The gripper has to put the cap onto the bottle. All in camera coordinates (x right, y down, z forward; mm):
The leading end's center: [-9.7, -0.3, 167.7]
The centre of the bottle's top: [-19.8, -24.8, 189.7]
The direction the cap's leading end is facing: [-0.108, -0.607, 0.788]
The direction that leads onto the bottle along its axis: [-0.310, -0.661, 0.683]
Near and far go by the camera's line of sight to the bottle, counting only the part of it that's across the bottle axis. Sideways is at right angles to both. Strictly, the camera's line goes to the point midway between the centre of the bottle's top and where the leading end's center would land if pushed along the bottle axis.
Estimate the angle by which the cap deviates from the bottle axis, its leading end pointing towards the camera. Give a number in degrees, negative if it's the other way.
-9

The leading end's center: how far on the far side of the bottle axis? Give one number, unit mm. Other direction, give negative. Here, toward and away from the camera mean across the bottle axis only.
+2.1

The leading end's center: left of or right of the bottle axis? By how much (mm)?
1.1 mm left

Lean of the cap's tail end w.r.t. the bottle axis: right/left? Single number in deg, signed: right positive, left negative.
-10
